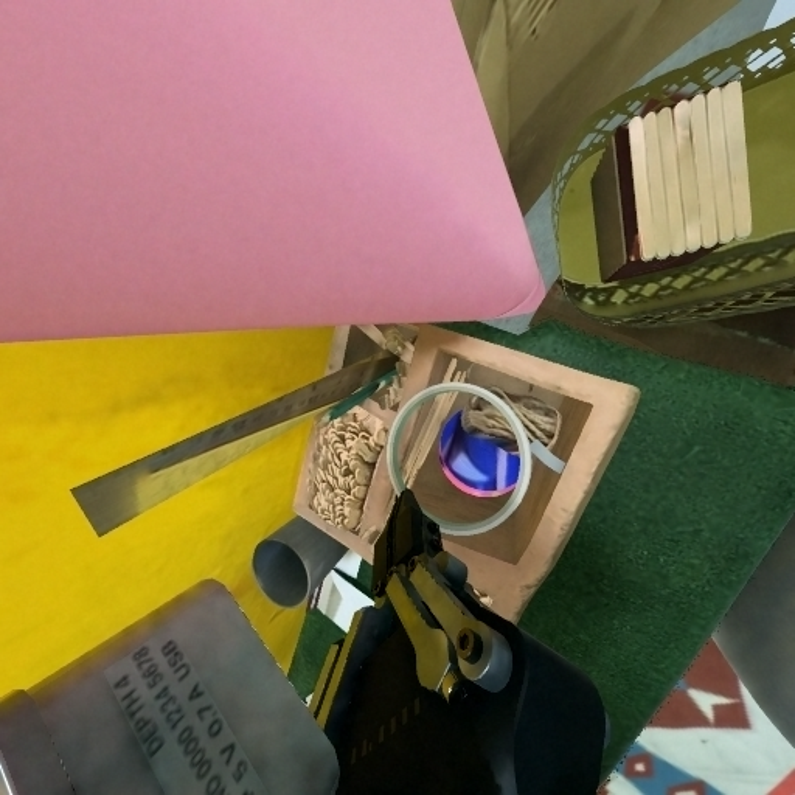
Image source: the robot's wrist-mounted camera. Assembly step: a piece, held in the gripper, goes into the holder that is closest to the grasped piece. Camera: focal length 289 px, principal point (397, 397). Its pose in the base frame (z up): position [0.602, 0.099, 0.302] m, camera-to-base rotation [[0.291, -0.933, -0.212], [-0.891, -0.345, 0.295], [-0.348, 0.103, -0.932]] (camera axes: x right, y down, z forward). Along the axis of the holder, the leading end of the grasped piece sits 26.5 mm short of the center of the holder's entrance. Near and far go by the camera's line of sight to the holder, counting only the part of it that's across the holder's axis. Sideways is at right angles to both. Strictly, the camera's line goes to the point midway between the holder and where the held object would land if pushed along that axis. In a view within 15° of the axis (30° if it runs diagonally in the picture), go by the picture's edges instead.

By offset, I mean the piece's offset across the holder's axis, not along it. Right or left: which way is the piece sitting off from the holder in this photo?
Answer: left

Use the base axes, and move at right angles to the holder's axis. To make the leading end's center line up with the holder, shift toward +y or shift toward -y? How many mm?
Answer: -y, 12.6 mm

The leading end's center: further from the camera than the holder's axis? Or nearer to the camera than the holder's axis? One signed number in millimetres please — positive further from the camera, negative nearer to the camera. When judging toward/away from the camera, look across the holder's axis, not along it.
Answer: -9.2

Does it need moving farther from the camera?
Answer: Yes.

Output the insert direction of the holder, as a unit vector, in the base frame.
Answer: [0.00, 0.00, -1.00]

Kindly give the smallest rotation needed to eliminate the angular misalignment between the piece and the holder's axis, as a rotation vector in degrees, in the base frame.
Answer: [15, -9, 0]

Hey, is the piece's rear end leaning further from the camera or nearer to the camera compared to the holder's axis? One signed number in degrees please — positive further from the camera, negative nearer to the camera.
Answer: -8.7

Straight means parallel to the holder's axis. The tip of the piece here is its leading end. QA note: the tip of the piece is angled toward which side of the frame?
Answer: Right

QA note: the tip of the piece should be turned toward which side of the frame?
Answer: Left

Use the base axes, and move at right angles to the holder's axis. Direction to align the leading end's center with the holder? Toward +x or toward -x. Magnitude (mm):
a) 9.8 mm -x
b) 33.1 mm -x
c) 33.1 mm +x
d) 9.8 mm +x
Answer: a

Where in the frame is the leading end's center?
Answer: (452, 455)

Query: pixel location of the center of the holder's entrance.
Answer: (472, 464)

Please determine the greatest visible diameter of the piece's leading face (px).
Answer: 150 px

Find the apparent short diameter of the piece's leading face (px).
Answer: 138 px

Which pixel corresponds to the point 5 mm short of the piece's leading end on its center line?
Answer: (449, 455)

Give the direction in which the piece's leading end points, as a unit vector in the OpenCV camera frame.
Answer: [0.52, 0.14, 0.84]

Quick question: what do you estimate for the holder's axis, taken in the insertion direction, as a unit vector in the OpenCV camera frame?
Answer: [0.35, -0.10, 0.93]

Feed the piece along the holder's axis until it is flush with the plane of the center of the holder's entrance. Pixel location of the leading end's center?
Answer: (459, 443)
